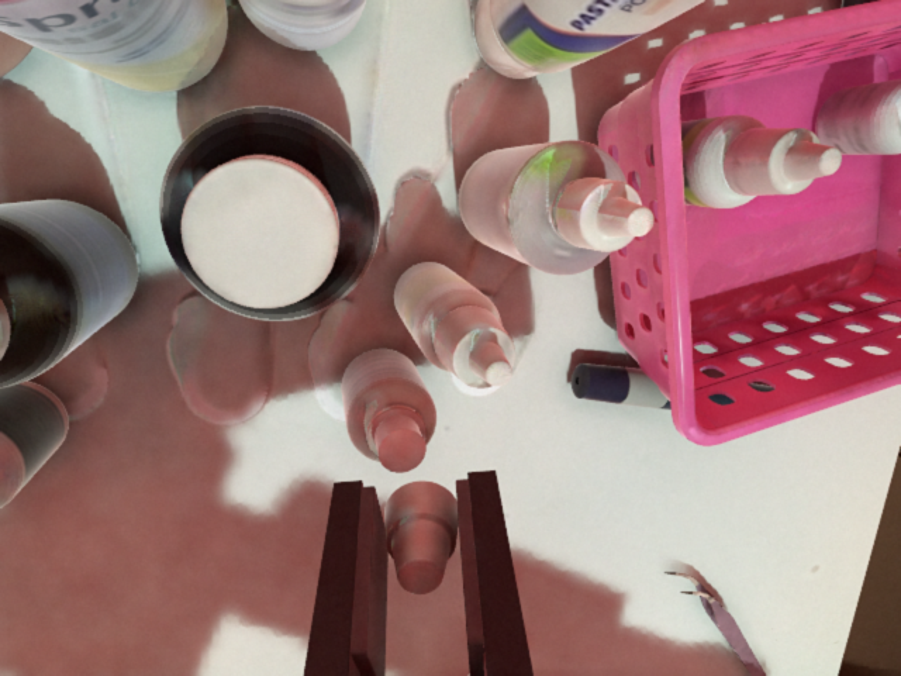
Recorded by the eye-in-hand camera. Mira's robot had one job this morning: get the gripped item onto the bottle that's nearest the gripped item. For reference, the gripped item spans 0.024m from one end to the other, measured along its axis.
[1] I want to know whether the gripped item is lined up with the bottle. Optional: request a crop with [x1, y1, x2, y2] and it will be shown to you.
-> [290, 380, 540, 630]
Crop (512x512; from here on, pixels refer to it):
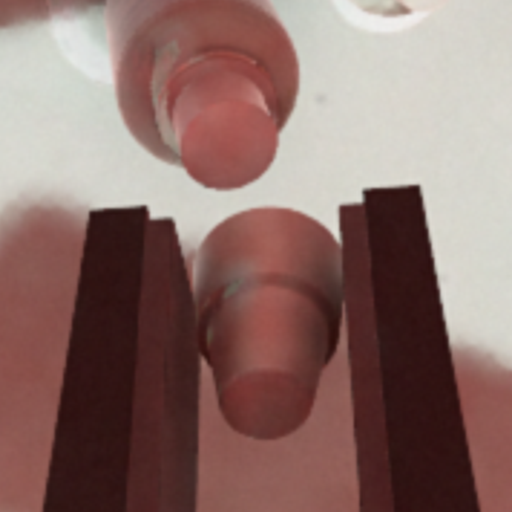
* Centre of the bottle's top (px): x=229, y=146
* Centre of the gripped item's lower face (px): x=270, y=270
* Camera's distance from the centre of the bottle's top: 16.7 cm
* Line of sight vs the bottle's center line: 30°
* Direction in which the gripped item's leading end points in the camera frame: [-0.03, -0.31, 0.95]
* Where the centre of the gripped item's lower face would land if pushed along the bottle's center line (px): x=243, y=186
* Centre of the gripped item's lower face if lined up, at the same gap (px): x=255, y=225

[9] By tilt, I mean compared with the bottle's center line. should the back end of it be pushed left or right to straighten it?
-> right

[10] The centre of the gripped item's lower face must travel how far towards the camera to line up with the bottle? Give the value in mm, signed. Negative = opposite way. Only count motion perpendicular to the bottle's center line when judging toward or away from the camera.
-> 7.1

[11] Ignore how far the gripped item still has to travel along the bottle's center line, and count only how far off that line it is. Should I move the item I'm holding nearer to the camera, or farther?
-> I should move it nearer.
